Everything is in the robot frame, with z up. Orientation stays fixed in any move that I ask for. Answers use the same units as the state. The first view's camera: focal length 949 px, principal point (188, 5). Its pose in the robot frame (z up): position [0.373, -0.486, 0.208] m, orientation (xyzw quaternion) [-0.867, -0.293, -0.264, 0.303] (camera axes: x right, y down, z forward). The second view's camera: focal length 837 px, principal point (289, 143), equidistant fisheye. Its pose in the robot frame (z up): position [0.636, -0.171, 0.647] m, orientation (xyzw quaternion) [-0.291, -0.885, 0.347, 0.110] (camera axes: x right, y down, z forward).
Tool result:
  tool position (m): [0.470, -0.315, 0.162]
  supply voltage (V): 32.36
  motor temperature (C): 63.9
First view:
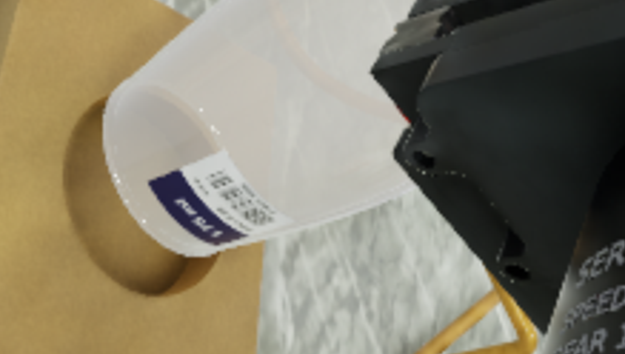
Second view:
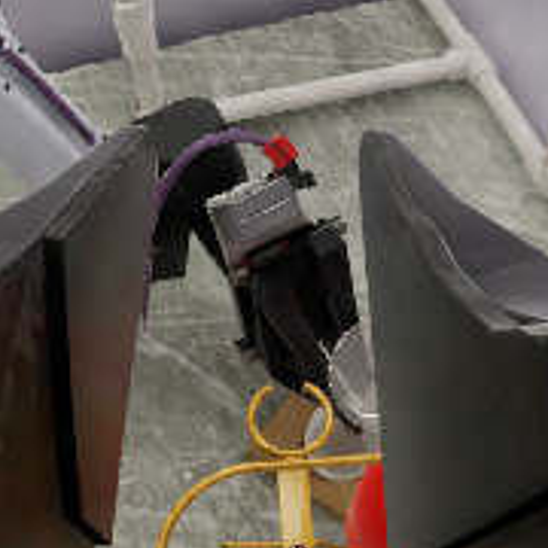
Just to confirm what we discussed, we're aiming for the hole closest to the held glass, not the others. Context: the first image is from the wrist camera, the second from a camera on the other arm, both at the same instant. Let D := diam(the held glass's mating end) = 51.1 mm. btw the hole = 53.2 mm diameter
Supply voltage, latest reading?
32.36 V

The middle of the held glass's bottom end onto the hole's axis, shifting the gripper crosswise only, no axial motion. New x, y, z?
[0.471, -0.320, 0.162]
